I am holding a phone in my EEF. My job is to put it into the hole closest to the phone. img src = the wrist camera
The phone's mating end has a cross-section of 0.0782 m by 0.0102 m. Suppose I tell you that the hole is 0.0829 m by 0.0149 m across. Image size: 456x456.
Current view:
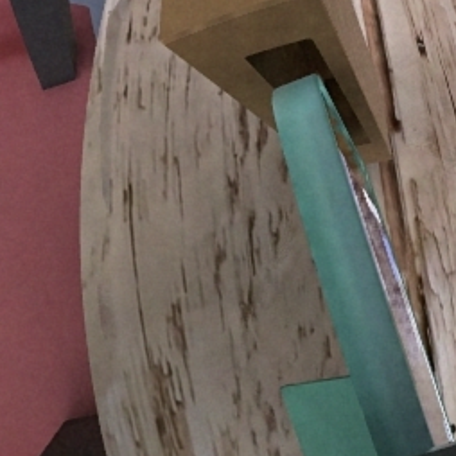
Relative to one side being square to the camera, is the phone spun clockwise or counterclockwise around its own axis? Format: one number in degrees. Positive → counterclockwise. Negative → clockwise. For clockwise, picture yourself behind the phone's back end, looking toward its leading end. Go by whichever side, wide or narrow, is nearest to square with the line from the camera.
6

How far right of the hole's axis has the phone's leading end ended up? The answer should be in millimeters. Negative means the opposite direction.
-0.3

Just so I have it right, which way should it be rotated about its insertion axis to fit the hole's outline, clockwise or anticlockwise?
Anticlockwise

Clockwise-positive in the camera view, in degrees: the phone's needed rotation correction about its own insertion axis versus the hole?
-2°

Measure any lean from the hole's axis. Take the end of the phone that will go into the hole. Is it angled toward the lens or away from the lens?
Away from the lens
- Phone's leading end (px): (327, 129)
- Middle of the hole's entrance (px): (325, 111)
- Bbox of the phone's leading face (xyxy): [272, 67, 362, 167]
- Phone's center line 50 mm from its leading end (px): (381, 299)
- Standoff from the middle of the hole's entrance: 5.6 mm
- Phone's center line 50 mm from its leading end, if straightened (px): (356, 305)
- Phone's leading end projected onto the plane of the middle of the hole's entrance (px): (324, 111)
